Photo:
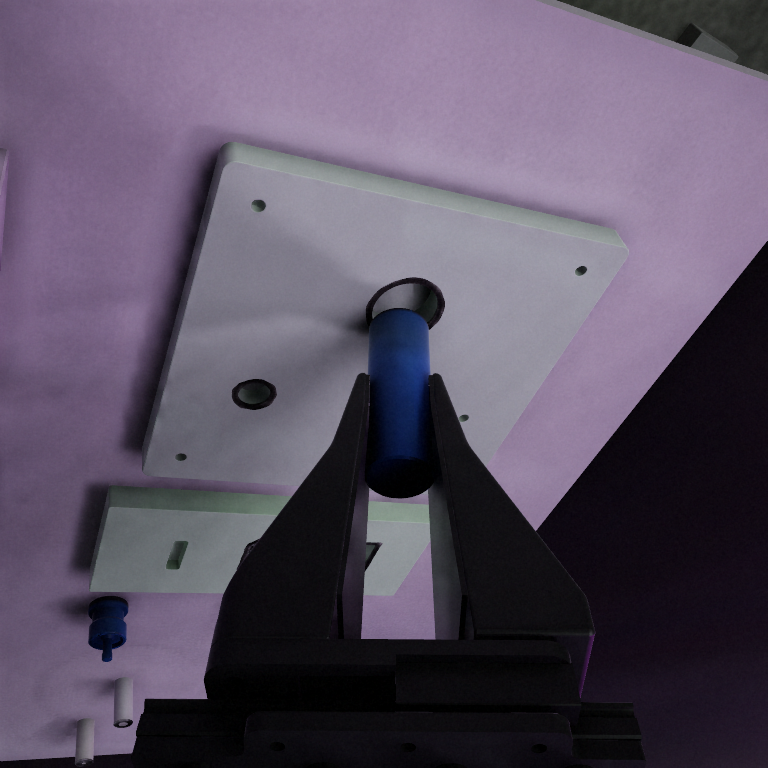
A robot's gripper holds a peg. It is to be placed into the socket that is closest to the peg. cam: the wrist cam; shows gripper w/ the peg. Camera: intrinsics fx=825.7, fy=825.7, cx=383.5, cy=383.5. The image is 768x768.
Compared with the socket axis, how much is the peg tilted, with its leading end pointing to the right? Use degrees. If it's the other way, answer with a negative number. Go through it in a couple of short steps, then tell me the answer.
Leading end at (398,329)
30 mm back along its center line: (399,413)
If it were straight, that would be at (425,410)
The difference has a component of 25.1 px to the left
At about 4.11 px/mm, that's 25.1 / 4.11 = 6.1 mm
Its back end leans asin(6.1 / 30) = 12° that way, so its leading end points to the right
Answer: 12
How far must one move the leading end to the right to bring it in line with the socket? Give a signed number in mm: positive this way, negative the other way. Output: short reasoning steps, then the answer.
Leading end at (398,329), socket at (405,309)
Gap along the axis ≈ 3.9 mm
Pushed straight in, it lands at (395,319)
Its miss has a component of 12.1 px to the left
Scale that way ≈ 3.71 px/mm
Offset = 12.1 / 3.71 = 3.3 mm
Answer: 3.3
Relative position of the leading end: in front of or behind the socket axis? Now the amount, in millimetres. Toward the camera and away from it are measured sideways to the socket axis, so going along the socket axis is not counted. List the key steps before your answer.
Leading end at (398,329), socket at (405,309)
Gap along the axis ≈ 3.9 mm
Pushed straight in, it lands at (395,319)
Its miss has a component of 6.1 px away from the viewer
Scale that way ≈ 2.71 px/mm
Offset = 6.1 / 2.71 = 2.3 mm
Answer: behind, 2.3 mm
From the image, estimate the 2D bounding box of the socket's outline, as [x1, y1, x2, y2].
[372, 283, 437, 335]
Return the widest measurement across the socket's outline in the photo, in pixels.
67 px
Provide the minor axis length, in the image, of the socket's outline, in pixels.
49 px
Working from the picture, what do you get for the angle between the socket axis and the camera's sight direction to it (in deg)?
43 degrees
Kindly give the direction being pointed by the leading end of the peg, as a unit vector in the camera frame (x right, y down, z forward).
[0.01, -0.73, 0.69]
